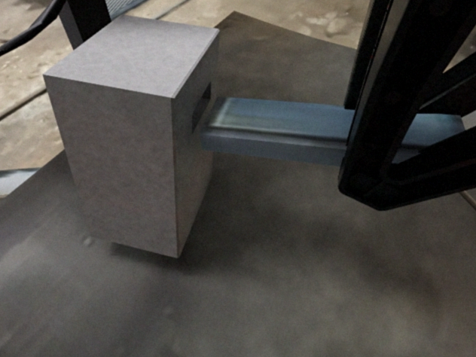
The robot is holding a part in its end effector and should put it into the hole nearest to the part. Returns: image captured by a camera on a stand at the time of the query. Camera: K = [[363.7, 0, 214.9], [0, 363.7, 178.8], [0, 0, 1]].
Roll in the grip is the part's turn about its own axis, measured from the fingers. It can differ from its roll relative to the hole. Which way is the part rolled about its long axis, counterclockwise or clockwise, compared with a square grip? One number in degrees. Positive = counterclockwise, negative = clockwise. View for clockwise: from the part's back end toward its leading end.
-2

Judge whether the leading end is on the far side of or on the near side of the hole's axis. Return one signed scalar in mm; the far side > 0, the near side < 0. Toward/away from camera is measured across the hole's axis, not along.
-2.9

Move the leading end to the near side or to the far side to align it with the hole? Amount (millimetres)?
Far side, 2.9 mm

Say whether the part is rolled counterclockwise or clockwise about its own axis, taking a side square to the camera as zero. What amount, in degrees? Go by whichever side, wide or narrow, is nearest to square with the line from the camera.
Counterclockwise, 35°

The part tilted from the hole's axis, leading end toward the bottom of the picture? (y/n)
Yes

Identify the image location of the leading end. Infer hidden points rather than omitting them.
(210, 121)

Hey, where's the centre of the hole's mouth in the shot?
(202, 105)

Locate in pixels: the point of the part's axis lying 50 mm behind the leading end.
(404, 139)

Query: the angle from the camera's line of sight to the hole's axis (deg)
77°

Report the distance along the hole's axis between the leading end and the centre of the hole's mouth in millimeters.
3.8 mm

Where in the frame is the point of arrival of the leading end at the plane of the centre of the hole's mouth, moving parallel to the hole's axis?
(197, 118)
